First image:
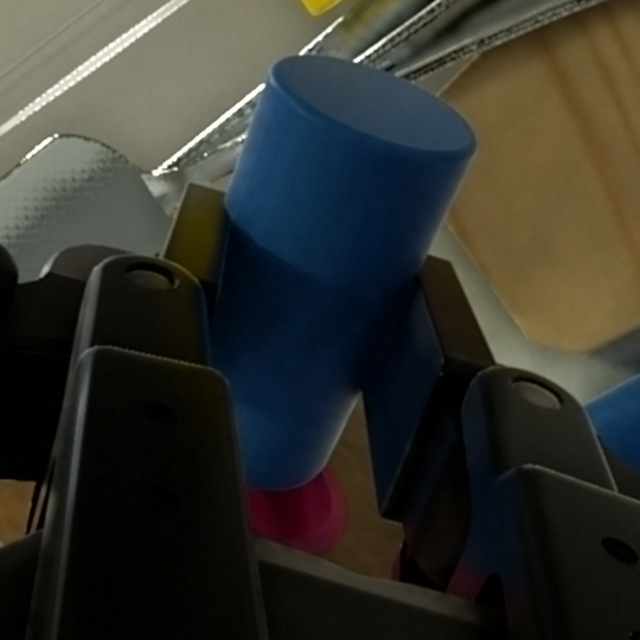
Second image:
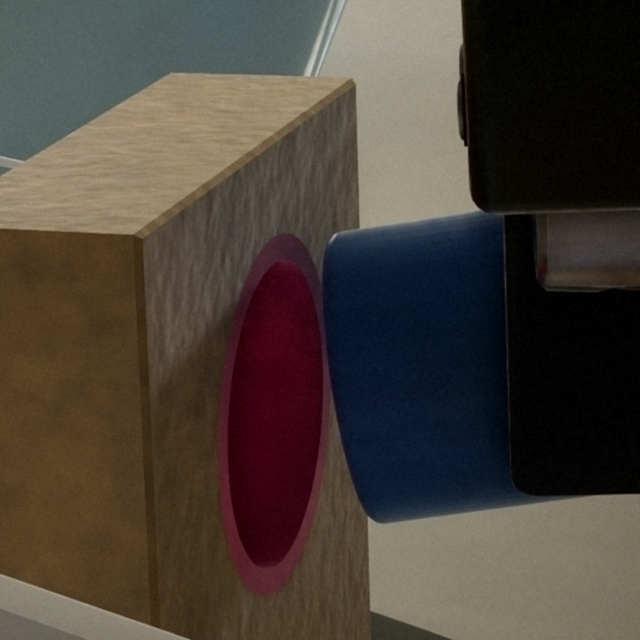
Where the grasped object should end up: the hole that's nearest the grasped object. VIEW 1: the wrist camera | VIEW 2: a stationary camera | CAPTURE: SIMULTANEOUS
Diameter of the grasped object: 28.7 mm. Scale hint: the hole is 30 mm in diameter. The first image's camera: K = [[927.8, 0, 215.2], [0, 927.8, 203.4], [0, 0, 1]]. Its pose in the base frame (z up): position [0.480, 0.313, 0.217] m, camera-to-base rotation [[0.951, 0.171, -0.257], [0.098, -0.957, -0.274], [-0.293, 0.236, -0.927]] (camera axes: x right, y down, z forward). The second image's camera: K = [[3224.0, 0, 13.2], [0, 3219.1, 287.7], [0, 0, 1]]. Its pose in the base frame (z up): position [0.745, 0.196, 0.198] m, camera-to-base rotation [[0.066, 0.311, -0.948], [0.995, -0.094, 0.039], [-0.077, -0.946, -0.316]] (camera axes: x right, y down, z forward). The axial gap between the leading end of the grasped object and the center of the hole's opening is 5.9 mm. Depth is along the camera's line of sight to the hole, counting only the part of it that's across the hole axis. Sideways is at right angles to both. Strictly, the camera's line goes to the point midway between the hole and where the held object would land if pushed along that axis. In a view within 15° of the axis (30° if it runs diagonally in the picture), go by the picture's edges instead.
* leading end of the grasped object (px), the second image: [350, 379]
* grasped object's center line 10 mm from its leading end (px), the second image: [452, 364]
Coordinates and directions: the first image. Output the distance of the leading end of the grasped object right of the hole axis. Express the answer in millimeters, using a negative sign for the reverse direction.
-5.1
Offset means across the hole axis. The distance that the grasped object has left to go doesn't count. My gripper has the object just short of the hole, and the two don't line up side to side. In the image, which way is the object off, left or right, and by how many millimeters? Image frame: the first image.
Left, 5.1 mm
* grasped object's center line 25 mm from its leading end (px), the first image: [293, 298]
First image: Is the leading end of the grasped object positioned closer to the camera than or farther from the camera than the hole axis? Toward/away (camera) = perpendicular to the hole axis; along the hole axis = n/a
closer
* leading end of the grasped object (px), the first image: [242, 423]
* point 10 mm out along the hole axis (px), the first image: [286, 419]
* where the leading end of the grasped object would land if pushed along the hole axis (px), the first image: [223, 449]
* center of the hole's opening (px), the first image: [253, 462]
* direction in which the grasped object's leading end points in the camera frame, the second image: [-0.96, 0.15, 0.25]
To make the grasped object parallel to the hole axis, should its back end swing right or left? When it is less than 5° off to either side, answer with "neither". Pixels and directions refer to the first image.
right
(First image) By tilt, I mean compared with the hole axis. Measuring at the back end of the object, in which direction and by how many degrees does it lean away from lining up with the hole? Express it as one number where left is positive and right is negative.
+10°
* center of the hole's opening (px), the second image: [277, 414]
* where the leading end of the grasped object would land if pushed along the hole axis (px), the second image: [292, 375]
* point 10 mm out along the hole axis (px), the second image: [377, 421]
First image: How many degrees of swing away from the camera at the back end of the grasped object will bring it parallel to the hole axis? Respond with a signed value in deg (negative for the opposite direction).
9
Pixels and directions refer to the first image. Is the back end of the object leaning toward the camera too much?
Yes
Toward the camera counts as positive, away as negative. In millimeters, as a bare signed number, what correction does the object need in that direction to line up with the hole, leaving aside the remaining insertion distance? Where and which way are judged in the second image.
4.1
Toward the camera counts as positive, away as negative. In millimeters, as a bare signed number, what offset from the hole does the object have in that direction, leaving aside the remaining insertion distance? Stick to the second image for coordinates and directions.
-4.1
